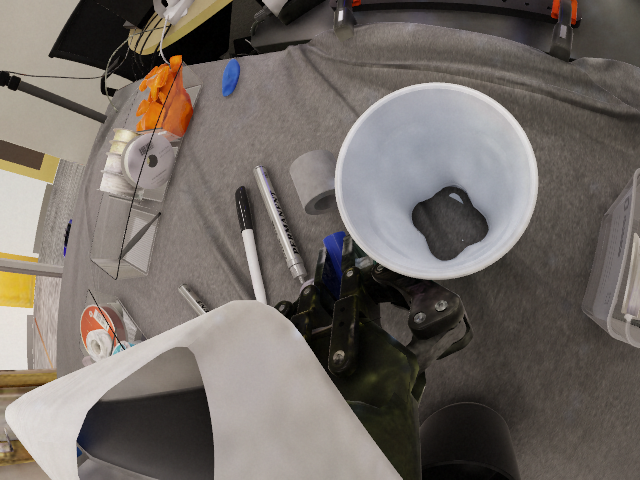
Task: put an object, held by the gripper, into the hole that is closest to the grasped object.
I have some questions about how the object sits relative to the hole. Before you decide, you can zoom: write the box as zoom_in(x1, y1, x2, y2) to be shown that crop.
zoom_in(270, 180, 370, 280)
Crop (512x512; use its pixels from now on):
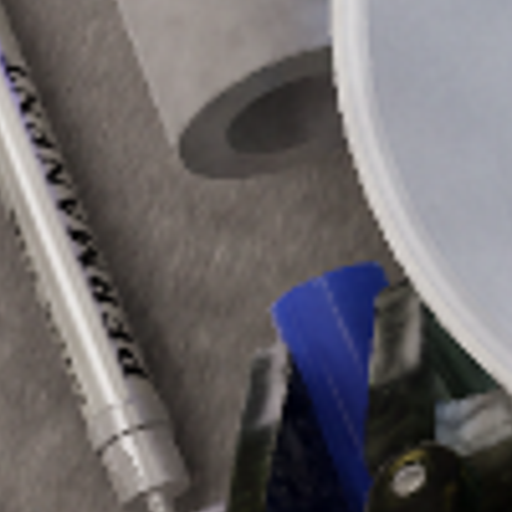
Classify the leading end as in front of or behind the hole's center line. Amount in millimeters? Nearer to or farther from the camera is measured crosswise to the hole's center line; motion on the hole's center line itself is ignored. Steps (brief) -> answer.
Leading end at (324, 286), hole at (296, 114)
Gap along the axis ≈ 27.6 mm
Pushed straight in, it lands at (255, 117)
Its miss has a component of 13.2 px toward the viewer
Scale that way ≈ 2.91 px/mm
Offset = 13.2 / 2.91 = 4.5 mm
Answer: in front, 4.5 mm
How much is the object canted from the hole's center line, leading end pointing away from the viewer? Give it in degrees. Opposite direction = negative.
-6
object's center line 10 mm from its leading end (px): (352, 353)
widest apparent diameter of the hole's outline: 149 px
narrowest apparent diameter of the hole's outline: 62 px
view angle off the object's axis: 78°
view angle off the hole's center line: 65°
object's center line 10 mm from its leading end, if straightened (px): (351, 351)
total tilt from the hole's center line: 6°
